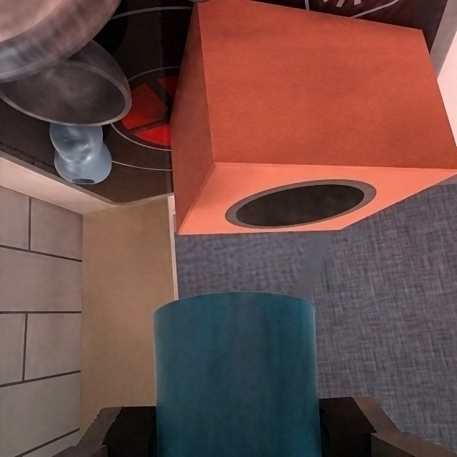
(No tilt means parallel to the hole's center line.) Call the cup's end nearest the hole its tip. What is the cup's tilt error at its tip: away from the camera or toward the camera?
The tip is off by 14° away from the camera.

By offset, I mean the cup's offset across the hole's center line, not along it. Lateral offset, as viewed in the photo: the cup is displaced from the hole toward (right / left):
Left

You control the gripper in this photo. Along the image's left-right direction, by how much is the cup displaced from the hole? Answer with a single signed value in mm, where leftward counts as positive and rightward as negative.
+23.6 mm

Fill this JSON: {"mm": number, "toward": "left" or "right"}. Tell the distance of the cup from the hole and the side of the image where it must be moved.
{"mm": 23.6, "toward": "right"}

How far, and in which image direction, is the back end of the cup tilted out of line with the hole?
2° to the left

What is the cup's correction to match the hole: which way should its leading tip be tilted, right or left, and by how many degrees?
Left, 2 degrees

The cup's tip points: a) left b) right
b

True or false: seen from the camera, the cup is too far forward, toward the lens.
True

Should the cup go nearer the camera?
No
